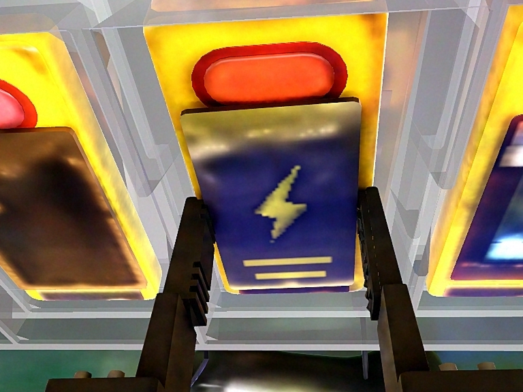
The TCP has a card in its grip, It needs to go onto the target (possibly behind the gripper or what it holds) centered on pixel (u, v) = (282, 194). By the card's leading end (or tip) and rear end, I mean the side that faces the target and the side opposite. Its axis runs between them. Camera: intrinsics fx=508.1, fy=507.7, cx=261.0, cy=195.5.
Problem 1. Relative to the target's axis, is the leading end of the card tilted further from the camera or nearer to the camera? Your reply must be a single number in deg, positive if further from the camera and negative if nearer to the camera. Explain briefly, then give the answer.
Leading end at (281, 210)
10 mm back along its center line: (282, 235)
If it were straight, that would be at (281, 235)
The difference has a component of 0.4 px nearer to the camera
At about 1.89 px/mm, that's 0.4 / 1.89 = 0.2 mm
Its rear end leans asin(0.2 / 10) = 1° that way, so its leading end points further from the camera
So: 1
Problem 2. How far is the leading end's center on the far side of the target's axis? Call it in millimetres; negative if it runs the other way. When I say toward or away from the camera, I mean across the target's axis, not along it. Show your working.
Leading end at (281, 210), target at (282, 194)
Gap along the axis ≈ 2.9 mm
Pushed straight on, it lands at (282, 204)
Its miss has a component of 9.1 px further from the camera
Scale that way ≈ 1.98 px/mm
Offset = 9.1 / 1.98 = 4.6 mm
So: 4.6
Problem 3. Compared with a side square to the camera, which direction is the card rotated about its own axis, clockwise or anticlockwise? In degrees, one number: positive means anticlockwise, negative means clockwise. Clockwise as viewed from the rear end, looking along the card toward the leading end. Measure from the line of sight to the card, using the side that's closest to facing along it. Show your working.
Across its leading end, its midline runs from (209, 214) to (356, 206)
Square to the camera, that would run from (208, 211) to (355, 210)
So it's rolled about 5° anticlockwise
So: 5
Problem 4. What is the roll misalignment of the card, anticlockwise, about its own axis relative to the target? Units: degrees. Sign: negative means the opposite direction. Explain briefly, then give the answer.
Across its leading end, its midline runs from (209, 214) to (356, 206)
Matched to the target, that would run from (209, 214) to (356, 207)
So it's rolled about 0°
So: 0
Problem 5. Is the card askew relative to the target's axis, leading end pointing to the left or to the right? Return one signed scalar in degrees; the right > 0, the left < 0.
-1
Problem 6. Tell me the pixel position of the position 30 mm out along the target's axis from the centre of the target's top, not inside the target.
(280, 275)
